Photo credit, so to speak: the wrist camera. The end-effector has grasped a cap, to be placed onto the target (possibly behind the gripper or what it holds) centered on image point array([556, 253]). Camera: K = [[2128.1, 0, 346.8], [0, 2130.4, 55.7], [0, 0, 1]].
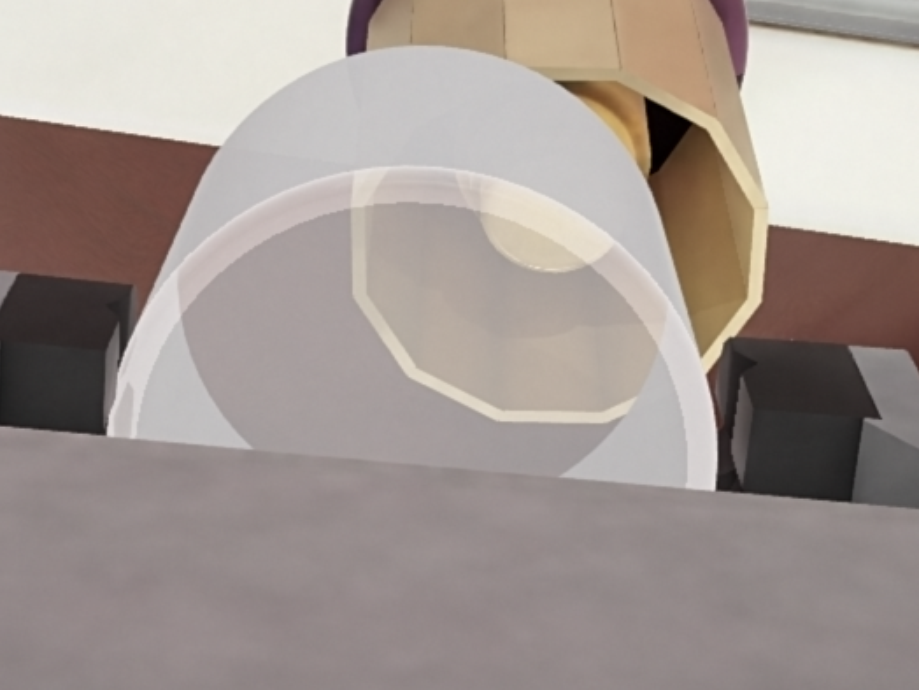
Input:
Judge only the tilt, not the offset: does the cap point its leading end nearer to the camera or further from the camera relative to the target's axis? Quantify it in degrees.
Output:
further, 14°

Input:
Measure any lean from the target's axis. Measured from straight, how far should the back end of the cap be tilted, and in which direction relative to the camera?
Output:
14°, away from the camera

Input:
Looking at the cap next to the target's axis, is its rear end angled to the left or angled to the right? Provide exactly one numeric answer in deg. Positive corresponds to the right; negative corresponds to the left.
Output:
1
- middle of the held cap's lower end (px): (422, 285)
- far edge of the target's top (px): (556, 428)
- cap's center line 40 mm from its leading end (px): (418, 441)
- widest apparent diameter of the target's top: 419 px
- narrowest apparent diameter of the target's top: 359 px
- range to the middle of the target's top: 21.9 cm
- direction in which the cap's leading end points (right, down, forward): [0.04, -0.21, 0.98]
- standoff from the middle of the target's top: 0.67 cm
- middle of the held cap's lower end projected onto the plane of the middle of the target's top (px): (423, 250)
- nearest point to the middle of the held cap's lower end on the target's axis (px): (559, 288)
